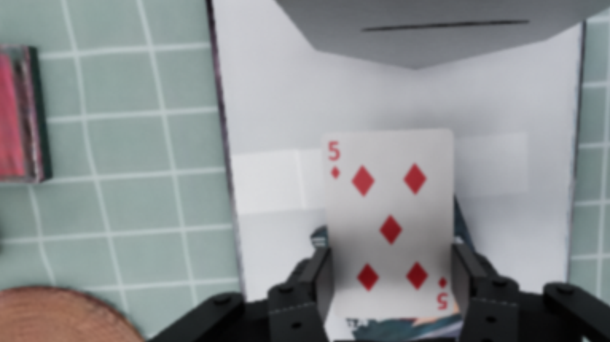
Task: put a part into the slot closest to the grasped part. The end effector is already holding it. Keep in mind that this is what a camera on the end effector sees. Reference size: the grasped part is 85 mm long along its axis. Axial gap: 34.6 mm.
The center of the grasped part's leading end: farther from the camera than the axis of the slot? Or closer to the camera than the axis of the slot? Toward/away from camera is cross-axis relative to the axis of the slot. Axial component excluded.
farther

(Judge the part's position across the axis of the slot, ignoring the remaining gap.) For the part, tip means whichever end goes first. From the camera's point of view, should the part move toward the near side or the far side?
Toward the near side.

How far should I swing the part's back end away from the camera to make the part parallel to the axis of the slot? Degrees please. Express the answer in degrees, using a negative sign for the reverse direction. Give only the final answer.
-1

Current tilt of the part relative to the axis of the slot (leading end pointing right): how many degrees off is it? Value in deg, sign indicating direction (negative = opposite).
+1

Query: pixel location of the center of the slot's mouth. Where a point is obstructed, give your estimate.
x=445, y=25

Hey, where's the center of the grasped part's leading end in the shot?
x=387, y=130

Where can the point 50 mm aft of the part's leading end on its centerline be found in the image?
x=391, y=244

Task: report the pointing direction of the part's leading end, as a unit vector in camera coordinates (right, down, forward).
[-0.03, -0.98, -0.18]

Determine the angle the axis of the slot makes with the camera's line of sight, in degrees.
75 degrees

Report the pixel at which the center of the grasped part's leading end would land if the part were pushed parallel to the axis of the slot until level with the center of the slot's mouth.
x=382, y=42

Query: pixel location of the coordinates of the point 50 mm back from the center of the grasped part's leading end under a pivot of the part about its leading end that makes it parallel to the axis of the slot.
x=392, y=245

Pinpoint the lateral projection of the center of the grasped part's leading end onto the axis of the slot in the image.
x=447, y=127
